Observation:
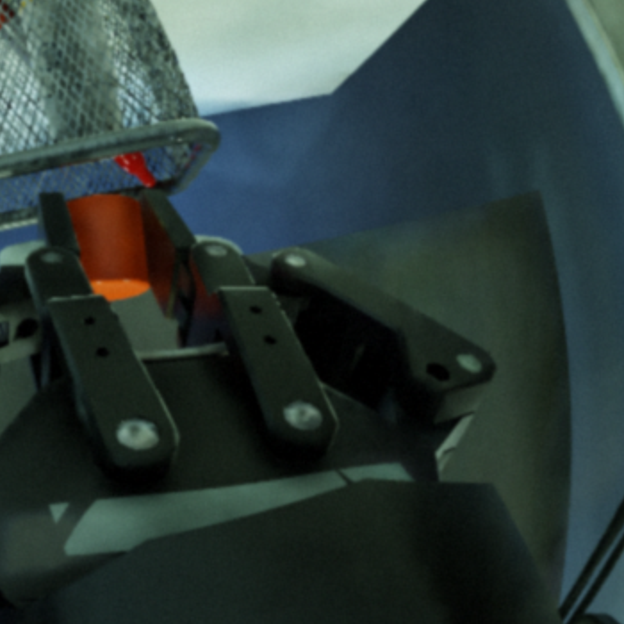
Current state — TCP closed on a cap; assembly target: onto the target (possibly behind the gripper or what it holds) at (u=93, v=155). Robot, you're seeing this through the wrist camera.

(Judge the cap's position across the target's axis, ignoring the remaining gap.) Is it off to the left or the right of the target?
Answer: left
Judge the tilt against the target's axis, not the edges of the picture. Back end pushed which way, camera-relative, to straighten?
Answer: Away from the camera.
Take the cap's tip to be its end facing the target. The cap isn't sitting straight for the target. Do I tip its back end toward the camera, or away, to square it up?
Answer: Away
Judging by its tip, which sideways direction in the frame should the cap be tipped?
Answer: Left
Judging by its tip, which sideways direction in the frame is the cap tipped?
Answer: Right
